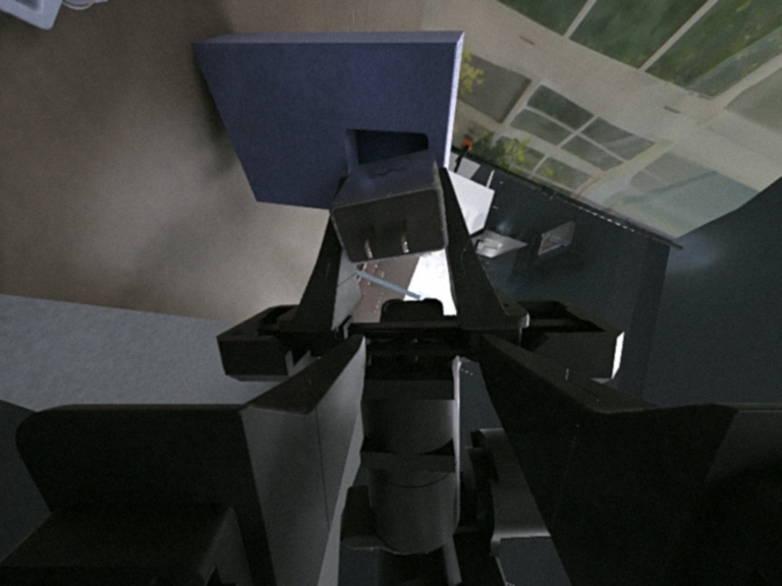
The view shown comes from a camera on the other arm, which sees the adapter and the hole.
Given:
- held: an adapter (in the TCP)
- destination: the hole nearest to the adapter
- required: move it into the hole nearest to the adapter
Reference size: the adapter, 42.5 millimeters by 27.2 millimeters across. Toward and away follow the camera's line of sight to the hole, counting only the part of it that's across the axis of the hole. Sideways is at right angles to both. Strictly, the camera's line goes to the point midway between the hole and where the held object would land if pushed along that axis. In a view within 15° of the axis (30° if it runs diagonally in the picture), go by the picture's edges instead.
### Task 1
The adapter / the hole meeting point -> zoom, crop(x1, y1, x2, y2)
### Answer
crop(260, 110, 520, 370)
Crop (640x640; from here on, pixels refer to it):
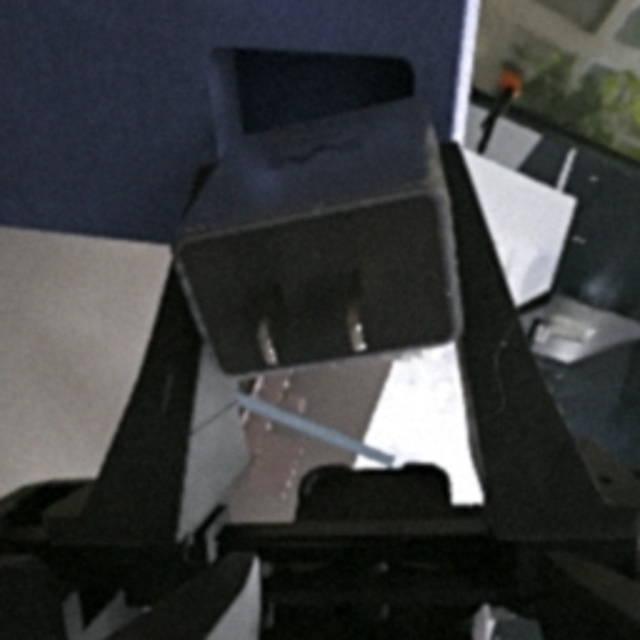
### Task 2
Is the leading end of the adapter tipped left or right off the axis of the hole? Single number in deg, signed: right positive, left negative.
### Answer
-5
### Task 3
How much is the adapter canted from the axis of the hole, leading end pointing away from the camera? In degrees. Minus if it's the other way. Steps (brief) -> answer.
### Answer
If it were straight, the adapter would be seen about 30° from end-on
It's seen about 18° from end-on
Its back end leans 30 - 18 = 12° closer to the camera, so its leading end points farther from the camera
=> +12
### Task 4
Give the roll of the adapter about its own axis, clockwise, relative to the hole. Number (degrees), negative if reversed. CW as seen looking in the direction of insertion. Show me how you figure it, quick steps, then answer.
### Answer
Across its leading end, its midline runs from (241, 204) to (436, 162)
Matched to the hole, that would run from (237, 182) to (436, 185)
So it's rolled about 13° counterclockwise
=> -13
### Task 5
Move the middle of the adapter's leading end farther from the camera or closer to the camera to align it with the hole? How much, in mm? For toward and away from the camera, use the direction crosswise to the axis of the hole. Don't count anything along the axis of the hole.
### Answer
Closer, 4.3 mm
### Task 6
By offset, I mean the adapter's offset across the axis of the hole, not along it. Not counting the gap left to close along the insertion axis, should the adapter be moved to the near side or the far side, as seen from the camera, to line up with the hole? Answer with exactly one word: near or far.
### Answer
near
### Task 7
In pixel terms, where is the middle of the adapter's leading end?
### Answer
(336, 183)
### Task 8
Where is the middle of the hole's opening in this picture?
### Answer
(309, 123)
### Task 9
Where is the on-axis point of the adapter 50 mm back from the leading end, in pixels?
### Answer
(320, 288)
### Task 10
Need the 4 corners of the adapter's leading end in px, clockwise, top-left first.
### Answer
(222, 139), (427, 92), (444, 225), (258, 261)
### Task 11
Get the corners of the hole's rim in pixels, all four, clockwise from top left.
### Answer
(203, 45), (416, 57), (407, 195), (222, 178)
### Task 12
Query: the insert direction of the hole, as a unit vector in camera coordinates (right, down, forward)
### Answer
[0.24, -0.72, 0.65]
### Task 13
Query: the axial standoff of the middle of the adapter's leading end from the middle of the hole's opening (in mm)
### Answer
7.4 mm
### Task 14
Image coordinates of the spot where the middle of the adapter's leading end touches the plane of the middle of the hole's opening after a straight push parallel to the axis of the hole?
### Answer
(344, 167)
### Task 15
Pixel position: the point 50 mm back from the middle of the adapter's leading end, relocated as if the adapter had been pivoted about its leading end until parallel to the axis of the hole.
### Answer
(267, 327)
